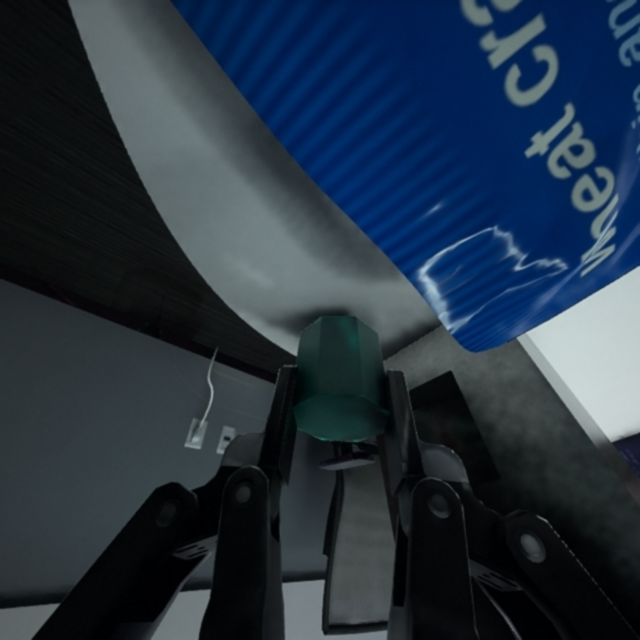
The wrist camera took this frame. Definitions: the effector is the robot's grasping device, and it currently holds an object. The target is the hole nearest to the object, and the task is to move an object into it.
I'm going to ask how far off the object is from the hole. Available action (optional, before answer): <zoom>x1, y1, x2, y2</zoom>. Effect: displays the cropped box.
<zoom>220, 270, 580, 630</zoom>
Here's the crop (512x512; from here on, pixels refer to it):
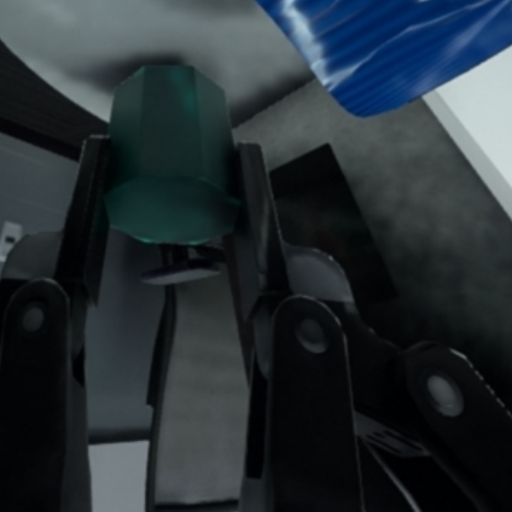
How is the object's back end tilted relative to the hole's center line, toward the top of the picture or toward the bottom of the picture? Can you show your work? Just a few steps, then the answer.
Leading end at [208, 177]
30 mm back along its center line: [141, 137]
If it were straight, that would be at [136, 149]
The difference has a component of 13.3 px toward the top of the picture
At about 3.48 px/mm, that's 13.3 / 3.48 = 3.8 mm
Its back end leans asin(3.8 / 30) = 7° that way, so its leading end points toward the bottom of the picture
=> Up
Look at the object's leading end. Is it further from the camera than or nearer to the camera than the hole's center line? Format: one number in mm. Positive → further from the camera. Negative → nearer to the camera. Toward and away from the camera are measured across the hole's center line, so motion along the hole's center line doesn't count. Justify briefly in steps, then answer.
Leading end at [208, 177], hole at [297, 230]
Gap along the axis ≈ 24.2 mm
Pushed straight in, it lands at [256, 195]
Its miss has a component of 48.6 px further from the camera
Scale that way ≈ 2.63 px/mm
Offset = 48.6 / 2.63 = 18.5 mm
=> 18.5
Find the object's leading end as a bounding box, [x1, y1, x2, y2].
[185, 117, 241, 247]
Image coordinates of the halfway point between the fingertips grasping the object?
[171, 153]
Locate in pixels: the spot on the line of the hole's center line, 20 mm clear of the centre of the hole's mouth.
[256, 216]
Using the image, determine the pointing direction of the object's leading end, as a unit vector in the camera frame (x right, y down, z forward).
[0.74, 0.52, 0.43]
